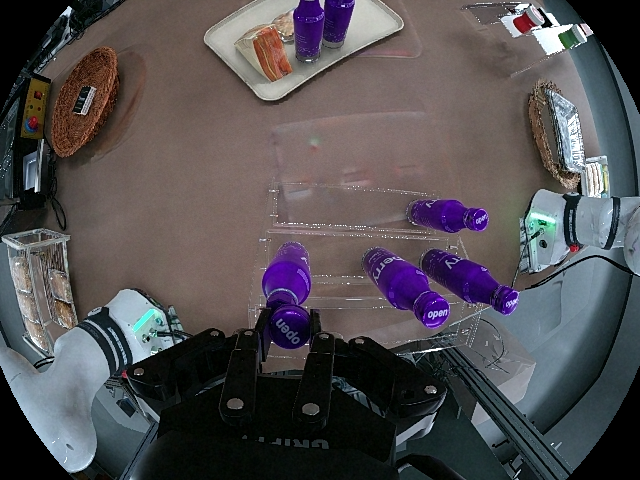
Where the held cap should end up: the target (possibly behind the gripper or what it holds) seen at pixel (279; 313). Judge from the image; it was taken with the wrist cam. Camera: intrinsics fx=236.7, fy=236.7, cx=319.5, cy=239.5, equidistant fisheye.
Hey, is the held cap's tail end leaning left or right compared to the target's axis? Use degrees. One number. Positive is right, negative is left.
-3

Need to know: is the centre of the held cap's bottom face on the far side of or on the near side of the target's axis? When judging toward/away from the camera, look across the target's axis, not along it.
Far side

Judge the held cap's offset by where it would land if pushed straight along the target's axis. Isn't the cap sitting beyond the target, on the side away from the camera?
Yes

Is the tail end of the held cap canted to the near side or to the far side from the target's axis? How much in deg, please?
12° to the near side
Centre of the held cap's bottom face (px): [291, 323]
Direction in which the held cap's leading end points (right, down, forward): [-0.04, 0.06, 1.00]
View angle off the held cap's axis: 17°
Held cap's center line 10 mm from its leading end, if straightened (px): [290, 330]
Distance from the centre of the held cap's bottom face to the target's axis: 9.6 mm
